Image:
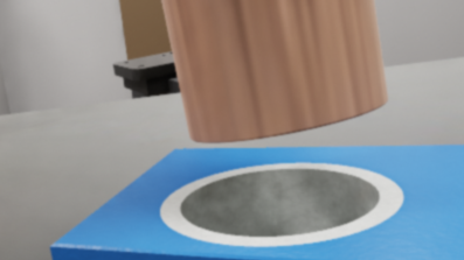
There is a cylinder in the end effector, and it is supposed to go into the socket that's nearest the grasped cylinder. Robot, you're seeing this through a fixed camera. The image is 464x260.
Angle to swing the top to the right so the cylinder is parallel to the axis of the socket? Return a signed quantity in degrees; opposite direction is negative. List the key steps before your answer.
Bottom at [285, 118]
20 mm back along its center line: [269, 31]
If it were straight, that would be at [279, 30]
The difference has a component of 9.6 px to the left
At about 4.69 px/mm, that's 9.6 / 4.69 = 2.0 mm
Its top leans asin(2.0 / 20) = 6° that way, so its bottom points to the right
Answer: 6
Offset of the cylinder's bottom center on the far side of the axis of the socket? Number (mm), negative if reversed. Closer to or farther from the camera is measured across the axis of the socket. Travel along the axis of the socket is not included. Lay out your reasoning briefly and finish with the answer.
Bottom at [285, 118], socket at [276, 198]
Gap along the axis ≈ 18.3 mm
Pushed straight in, it lands at [290, 194]
Its miss has a component of 3.8 px further from the camera
Scale that way ≈ 1.44 px/mm
Offset = 3.8 / 1.44 = 2.6 mm
Answer: 2.6
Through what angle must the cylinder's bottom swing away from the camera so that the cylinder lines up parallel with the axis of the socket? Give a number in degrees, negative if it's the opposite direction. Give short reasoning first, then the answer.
If it were straight, the cylinder would be seen about 76° from end-on
It's seen about 82° from end-on
Its top leans 82 - 76 = 6° further from the camera, so its bottom points nearer to the camera
Answer: 6
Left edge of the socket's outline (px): [180, 205]
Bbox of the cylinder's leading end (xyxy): [190, 96, 388, 143]
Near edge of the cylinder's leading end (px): [286, 134]
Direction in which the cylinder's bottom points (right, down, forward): [0.23, 0.95, 0.22]
